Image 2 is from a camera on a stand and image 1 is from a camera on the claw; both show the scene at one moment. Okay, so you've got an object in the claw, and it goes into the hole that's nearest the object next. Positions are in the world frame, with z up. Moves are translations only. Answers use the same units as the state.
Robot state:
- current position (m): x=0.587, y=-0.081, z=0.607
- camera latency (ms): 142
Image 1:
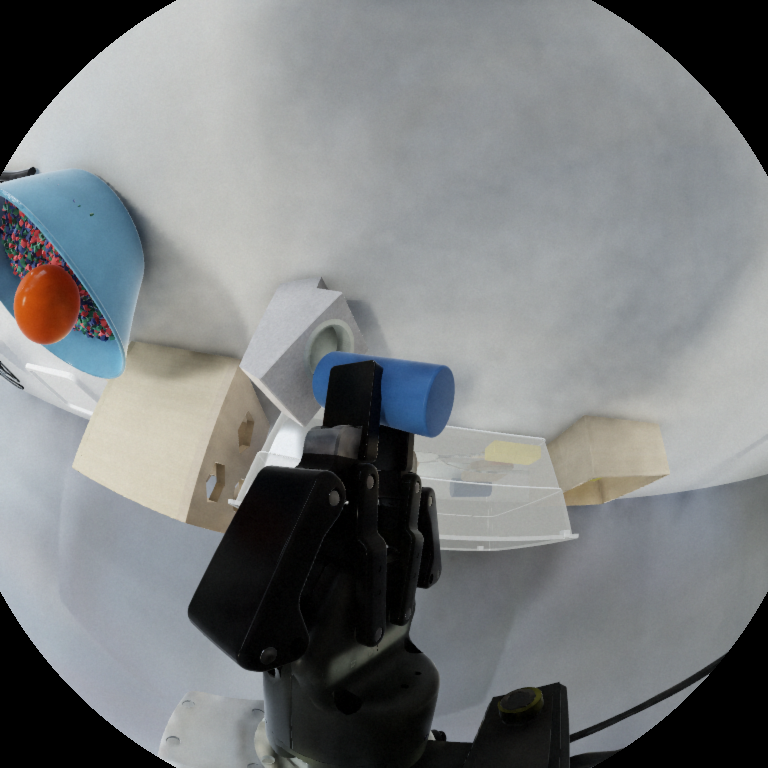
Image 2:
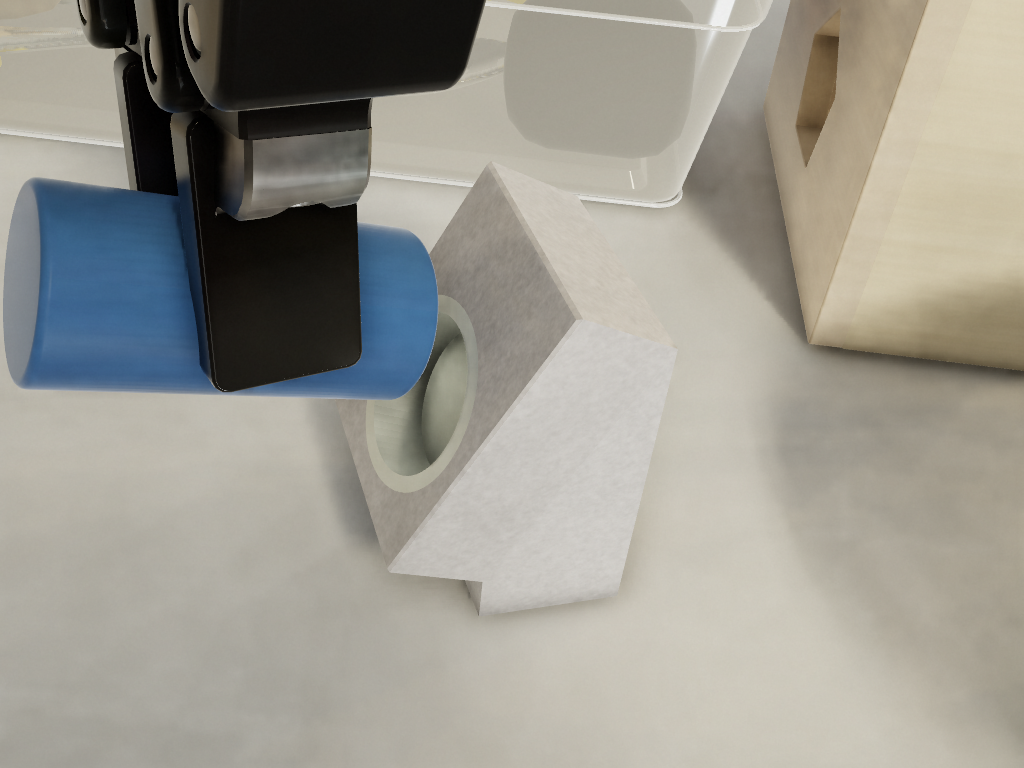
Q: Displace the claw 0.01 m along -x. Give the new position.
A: x=0.577, y=-0.081, z=0.607
